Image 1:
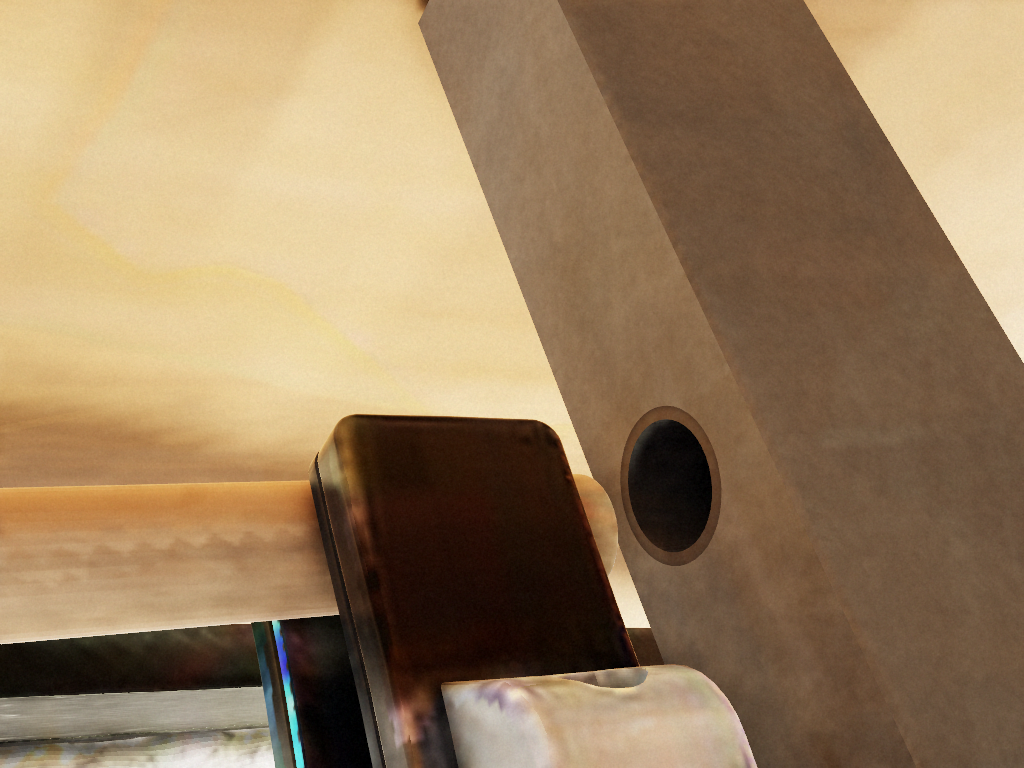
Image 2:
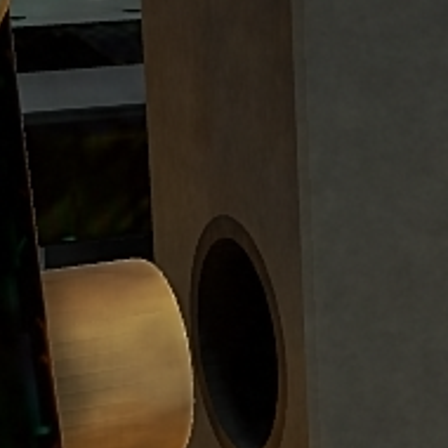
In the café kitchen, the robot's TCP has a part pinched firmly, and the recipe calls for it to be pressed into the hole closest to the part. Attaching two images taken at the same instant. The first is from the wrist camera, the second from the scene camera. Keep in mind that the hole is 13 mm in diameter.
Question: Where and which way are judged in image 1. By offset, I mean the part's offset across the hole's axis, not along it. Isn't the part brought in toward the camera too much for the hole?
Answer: No
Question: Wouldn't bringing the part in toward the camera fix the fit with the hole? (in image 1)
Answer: Yes
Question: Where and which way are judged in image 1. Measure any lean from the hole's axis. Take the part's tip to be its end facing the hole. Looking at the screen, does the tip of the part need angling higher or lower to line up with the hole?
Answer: Higher
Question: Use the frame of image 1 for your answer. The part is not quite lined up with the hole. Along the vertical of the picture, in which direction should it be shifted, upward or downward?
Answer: Upward
